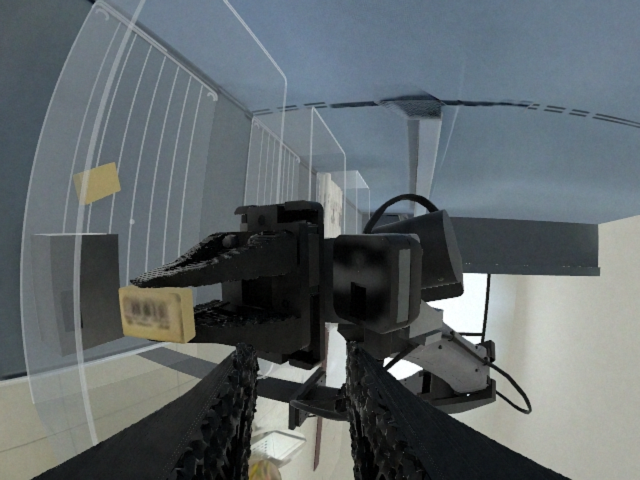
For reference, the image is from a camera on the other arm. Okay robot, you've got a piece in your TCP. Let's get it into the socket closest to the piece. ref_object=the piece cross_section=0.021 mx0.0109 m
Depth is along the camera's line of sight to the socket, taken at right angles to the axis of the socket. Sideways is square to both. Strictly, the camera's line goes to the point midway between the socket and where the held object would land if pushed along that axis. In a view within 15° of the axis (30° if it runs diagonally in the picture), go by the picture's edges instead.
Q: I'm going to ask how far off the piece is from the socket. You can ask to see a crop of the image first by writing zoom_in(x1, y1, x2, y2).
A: zoom_in(0, 180, 230, 410)
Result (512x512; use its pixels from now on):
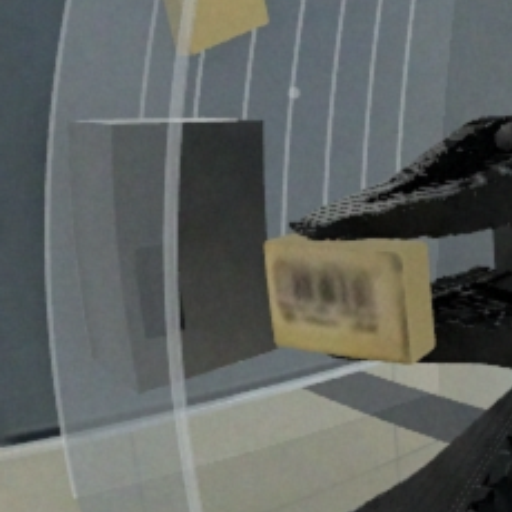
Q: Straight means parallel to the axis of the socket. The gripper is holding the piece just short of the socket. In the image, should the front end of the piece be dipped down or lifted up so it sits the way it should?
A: up
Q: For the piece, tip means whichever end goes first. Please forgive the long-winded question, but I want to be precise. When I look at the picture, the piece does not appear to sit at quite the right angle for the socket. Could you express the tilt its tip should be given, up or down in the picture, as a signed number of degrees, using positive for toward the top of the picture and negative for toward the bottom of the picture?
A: +9°
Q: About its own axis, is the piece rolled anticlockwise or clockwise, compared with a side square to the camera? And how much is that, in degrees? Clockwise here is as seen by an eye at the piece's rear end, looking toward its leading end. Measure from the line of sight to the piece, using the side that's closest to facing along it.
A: Anticlockwise, 17°
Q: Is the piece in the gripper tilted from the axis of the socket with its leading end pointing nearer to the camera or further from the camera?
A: Nearer
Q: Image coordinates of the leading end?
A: [282, 288]
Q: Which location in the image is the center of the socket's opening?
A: [160, 291]
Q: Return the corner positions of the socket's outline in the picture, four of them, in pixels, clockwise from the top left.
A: [134, 249], [176, 242], [186, 329], [145, 340]
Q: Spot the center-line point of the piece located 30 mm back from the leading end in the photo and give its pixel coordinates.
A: [410, 302]
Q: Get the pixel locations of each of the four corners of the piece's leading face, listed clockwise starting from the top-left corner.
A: [261, 240], [293, 231], [303, 331], [273, 347]
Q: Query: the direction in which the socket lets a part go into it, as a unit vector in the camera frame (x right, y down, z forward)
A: [-0.95, -0.04, 0.30]
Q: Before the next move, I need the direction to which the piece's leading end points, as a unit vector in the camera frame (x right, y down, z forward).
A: [-1.00, 0.00, 0.04]
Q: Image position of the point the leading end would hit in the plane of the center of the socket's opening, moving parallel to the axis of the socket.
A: [166, 248]
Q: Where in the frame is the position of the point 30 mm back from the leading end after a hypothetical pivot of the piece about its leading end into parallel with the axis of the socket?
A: [385, 318]
